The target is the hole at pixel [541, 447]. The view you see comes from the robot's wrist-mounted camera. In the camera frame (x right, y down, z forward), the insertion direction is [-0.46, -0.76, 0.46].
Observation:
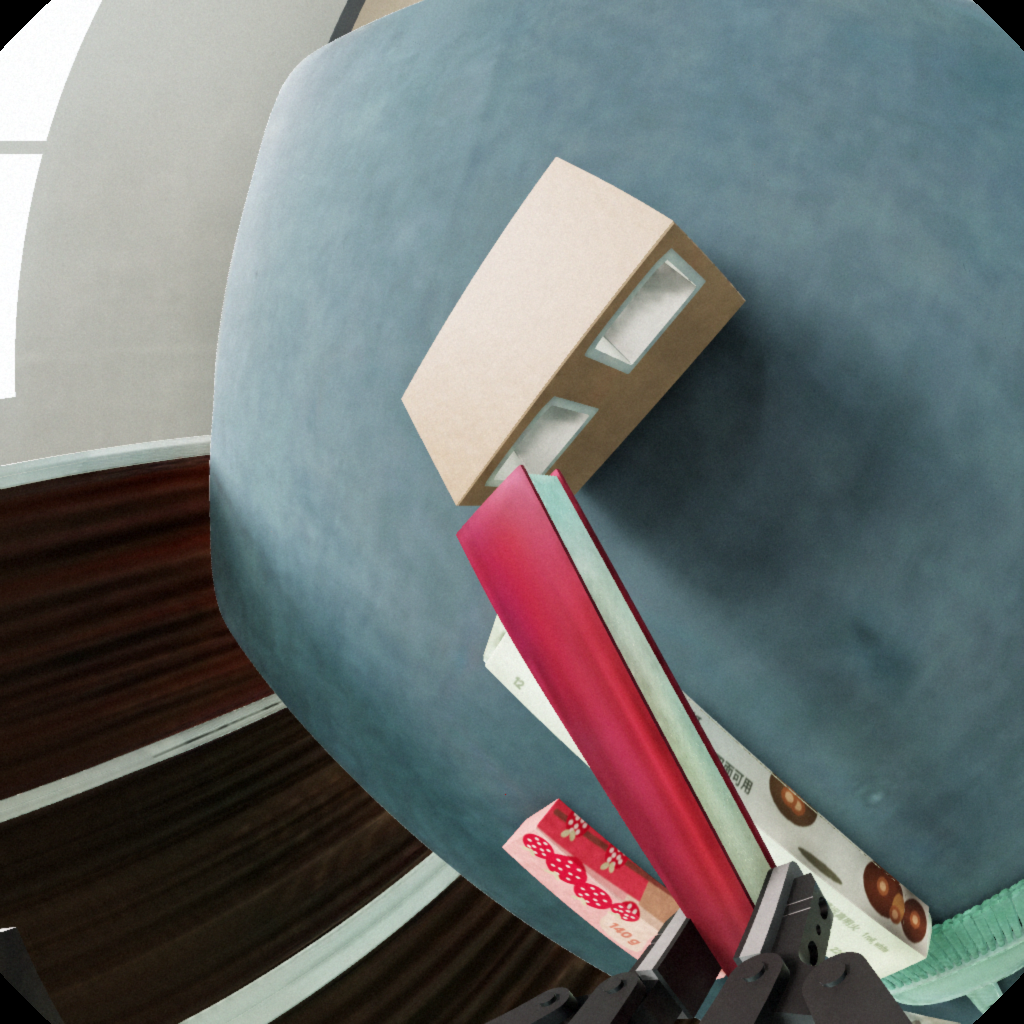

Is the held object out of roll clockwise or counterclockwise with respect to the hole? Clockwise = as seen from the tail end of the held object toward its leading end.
clockwise
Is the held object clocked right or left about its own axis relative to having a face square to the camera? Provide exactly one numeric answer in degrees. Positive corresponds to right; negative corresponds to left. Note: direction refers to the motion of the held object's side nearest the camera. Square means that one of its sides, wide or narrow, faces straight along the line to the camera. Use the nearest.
-34.5
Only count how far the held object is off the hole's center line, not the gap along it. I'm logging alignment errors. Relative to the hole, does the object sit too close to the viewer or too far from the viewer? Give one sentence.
It sits too close to the viewer.
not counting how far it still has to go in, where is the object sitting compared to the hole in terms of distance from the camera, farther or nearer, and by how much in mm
nearer, 15 mm
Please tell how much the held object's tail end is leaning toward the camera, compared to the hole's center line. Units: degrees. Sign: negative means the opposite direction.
-3.4
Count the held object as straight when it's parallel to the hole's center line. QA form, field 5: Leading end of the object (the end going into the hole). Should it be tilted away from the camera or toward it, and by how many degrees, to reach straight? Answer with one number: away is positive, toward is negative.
3.4°
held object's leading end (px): [506, 501]
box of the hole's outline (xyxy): [491, 404, 590, 482]
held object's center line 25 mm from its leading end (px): [547, 571]
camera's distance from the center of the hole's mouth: 16.4 cm
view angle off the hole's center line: 58.1°
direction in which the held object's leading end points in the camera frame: [-0.47, -0.79, 0.40]
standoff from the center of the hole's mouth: 19 mm
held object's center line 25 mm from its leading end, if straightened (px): [546, 569]
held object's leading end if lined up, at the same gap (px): [568, 486]
